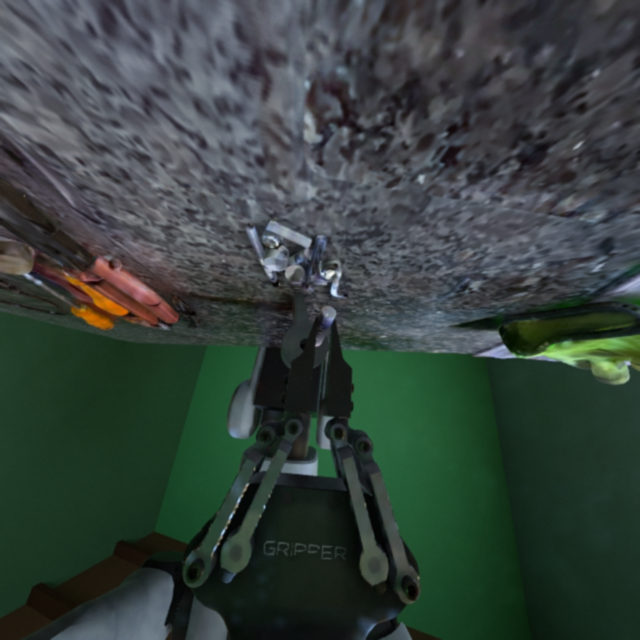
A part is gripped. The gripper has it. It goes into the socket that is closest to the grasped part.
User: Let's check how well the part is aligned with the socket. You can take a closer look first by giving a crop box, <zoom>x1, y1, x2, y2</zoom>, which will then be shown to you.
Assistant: <zoom>250, 300, 350, 400</zoom>
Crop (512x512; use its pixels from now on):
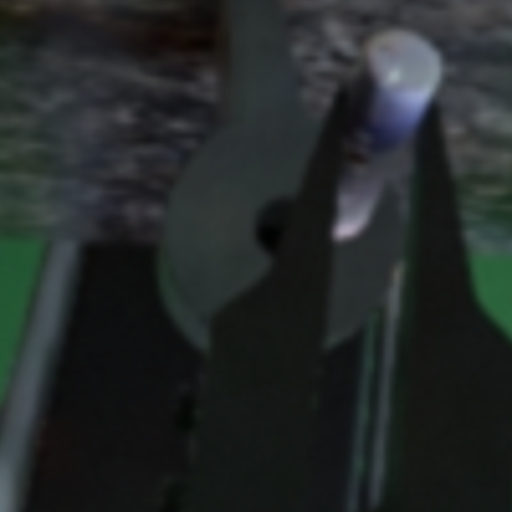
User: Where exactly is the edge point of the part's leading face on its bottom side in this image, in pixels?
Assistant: [335, 239]
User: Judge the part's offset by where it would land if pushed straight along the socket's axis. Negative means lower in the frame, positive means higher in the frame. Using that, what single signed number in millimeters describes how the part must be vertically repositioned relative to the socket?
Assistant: +5.8 mm
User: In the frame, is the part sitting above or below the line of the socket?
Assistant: Below
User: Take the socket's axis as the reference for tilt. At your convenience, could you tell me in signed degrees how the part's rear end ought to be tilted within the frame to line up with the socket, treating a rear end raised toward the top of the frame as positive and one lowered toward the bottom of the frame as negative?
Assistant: -11.0°
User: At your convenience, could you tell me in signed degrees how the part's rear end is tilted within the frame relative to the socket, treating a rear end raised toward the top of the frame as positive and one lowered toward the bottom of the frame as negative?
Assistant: +11.0°
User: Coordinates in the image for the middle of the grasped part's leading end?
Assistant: [334, 210]
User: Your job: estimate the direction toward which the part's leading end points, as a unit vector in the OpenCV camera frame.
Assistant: [-0.20, 0.49, 0.85]
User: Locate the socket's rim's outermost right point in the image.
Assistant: [317, 228]
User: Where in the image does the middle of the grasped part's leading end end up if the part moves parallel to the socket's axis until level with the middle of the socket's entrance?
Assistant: [297, 257]
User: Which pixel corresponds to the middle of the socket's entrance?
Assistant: [286, 227]
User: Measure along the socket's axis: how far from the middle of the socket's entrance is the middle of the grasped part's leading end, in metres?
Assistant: Hard to tell when looking along the axis: roughly 0.0360 to 0.0580 m. A side view would settle it.
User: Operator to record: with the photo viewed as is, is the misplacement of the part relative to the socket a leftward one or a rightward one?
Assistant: Rightward
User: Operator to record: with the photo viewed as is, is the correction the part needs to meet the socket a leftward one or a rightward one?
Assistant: Leftward
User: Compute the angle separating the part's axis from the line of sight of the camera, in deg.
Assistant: 26.3
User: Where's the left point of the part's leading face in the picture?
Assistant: [302, 208]
